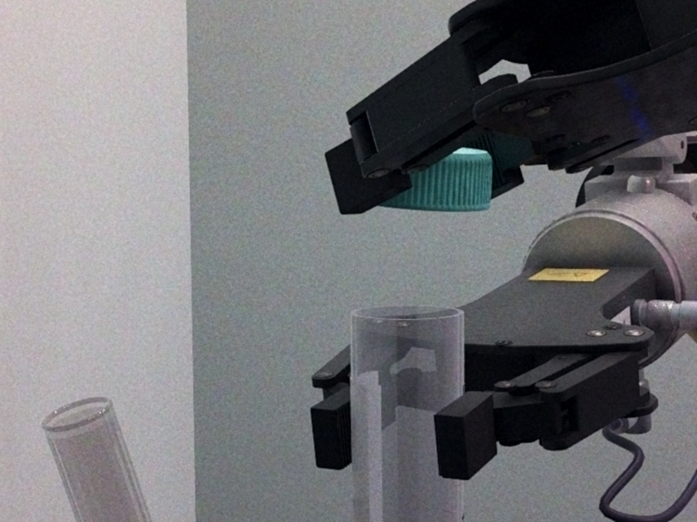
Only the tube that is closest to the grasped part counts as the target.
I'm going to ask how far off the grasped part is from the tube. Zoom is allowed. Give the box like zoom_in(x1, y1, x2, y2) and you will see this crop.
zoom_in(300, 120, 570, 390)
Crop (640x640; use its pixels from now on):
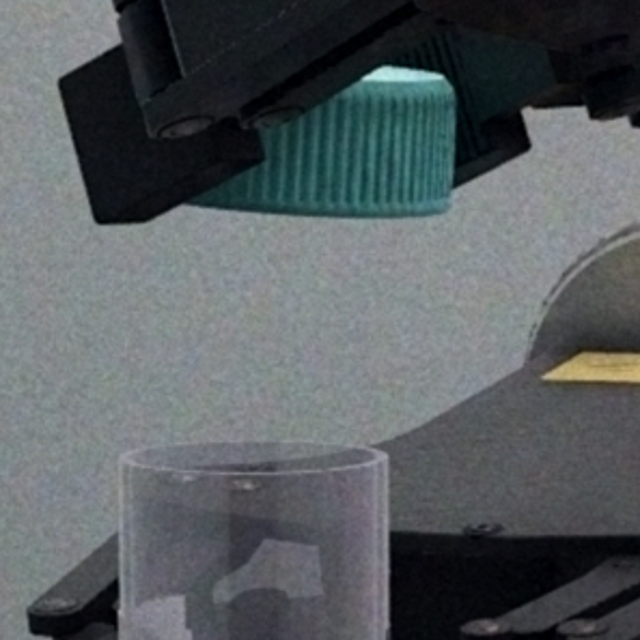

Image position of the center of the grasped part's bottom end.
(287, 198)

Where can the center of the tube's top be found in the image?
(253, 455)

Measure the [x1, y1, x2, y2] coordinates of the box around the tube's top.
[117, 440, 388, 471]

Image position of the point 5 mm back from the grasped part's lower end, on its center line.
(291, 151)

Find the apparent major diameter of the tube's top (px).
271 px

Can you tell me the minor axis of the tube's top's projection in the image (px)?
32 px

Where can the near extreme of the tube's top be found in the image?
(252, 471)

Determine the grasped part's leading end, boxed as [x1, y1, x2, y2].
[125, 180, 450, 219]

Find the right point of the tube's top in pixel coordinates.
(389, 454)

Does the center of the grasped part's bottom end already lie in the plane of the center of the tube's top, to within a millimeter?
no

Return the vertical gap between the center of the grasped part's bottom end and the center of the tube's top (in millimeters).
26.5 mm

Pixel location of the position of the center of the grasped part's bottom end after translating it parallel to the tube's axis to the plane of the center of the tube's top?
(288, 449)

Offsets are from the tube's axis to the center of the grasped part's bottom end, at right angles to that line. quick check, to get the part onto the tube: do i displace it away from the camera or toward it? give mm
toward the camera, 5.4 mm

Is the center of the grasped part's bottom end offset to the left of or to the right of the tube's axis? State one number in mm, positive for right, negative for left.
3.7

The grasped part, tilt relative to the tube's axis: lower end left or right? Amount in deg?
left, 4 degrees

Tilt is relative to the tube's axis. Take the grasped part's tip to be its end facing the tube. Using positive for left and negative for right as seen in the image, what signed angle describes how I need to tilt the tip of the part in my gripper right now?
-4°

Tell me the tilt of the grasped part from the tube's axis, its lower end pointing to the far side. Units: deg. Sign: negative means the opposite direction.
4

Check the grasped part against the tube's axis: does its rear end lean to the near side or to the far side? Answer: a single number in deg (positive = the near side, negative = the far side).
4
